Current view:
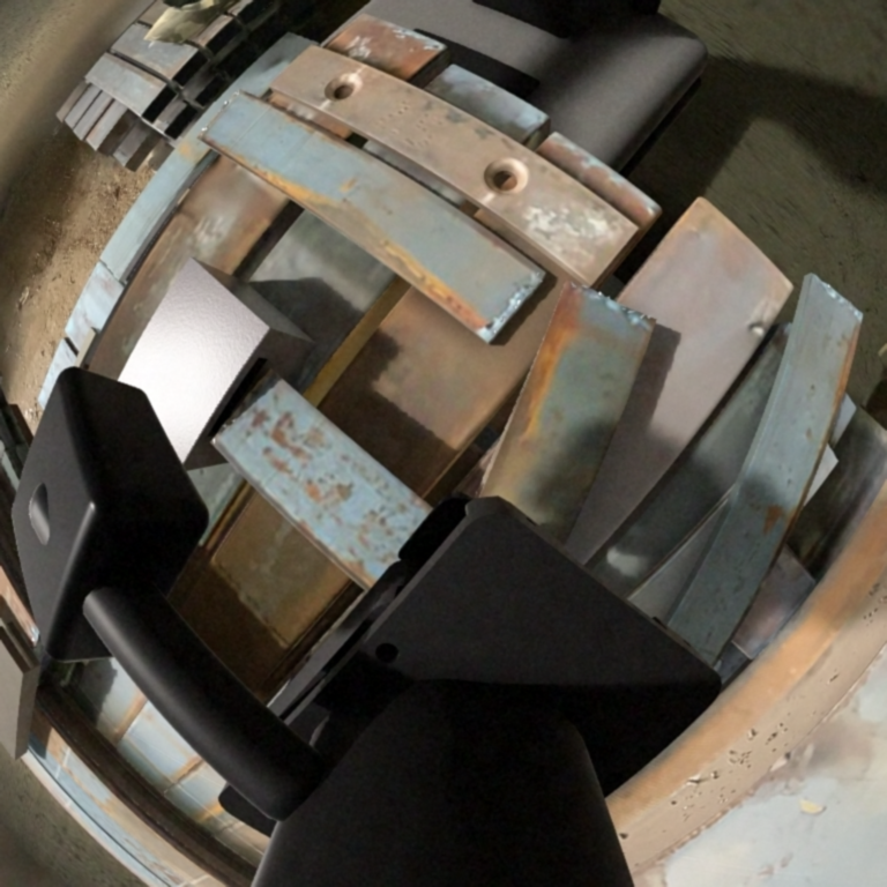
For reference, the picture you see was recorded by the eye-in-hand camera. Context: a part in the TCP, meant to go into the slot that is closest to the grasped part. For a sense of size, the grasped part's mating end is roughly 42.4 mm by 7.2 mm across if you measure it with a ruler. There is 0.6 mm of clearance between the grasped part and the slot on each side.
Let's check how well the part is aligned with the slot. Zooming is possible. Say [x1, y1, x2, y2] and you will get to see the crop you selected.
[130, 250, 470, 590]
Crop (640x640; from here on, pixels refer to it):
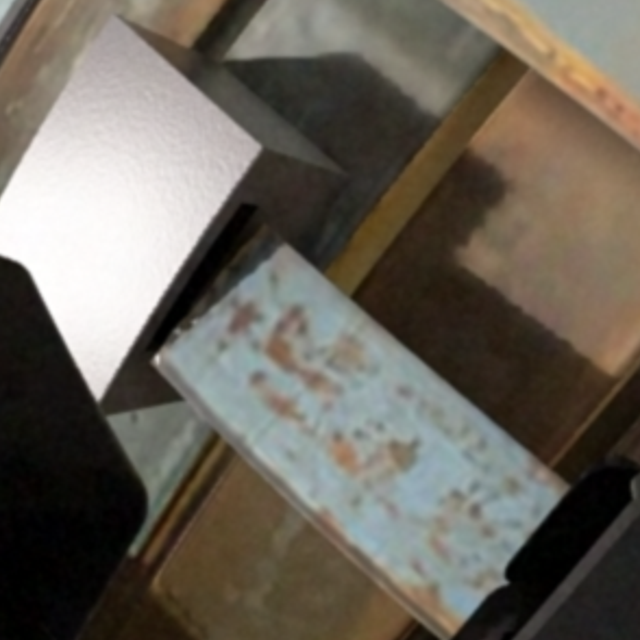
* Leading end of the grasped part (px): [209, 293]
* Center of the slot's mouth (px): [198, 279]
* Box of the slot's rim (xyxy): [144, 203, 258, 352]
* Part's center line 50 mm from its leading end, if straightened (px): [357, 435]
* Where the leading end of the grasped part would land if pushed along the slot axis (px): [202, 286]
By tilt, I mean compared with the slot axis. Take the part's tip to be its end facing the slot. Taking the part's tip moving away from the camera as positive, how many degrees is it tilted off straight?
4°
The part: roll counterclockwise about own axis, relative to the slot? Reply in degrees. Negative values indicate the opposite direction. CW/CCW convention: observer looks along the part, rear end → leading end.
-14
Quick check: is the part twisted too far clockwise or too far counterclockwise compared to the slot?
clockwise
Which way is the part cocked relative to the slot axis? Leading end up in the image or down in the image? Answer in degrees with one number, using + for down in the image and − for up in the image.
0
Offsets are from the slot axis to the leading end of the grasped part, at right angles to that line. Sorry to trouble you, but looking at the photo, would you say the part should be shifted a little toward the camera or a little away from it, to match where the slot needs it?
toward
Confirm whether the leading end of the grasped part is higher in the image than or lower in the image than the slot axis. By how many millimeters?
Lower, 1 mm
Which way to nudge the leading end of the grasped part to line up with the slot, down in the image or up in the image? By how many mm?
Up, 1 mm
